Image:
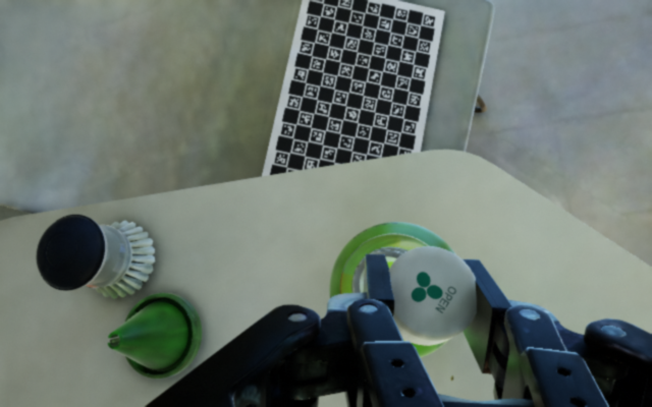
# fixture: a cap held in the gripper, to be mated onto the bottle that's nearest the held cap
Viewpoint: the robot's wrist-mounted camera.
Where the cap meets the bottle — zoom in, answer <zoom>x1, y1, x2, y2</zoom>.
<zoom>310, 177, 540, 407</zoom>
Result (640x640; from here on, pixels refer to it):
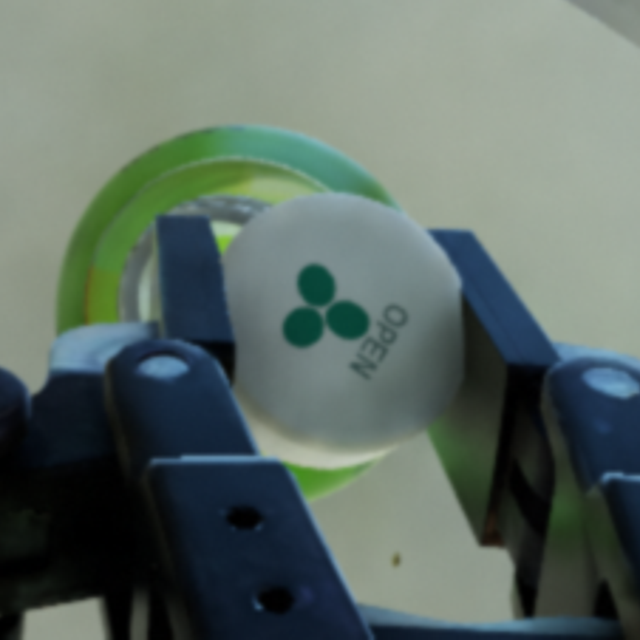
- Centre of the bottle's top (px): (215, 299)
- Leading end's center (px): (314, 344)
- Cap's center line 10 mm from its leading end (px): (328, 329)
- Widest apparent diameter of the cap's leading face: 251 px
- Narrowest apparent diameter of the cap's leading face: 232 px
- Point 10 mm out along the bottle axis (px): (208, 296)
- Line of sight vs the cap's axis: 14°
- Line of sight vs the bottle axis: 5°
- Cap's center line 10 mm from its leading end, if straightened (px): (313, 344)
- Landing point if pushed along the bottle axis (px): (314, 345)

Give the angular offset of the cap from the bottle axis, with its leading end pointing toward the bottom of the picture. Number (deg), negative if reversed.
10

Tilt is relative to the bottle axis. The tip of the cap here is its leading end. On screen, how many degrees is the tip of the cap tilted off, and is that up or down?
10°, down

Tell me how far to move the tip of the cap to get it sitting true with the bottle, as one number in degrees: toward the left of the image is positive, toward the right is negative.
-10°

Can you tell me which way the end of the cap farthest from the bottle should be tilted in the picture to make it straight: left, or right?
Left

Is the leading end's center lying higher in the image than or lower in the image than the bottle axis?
Lower

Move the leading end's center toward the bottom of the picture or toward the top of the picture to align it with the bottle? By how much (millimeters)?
6.0 mm up

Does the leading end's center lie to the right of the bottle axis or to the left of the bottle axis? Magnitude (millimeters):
12.7 mm right
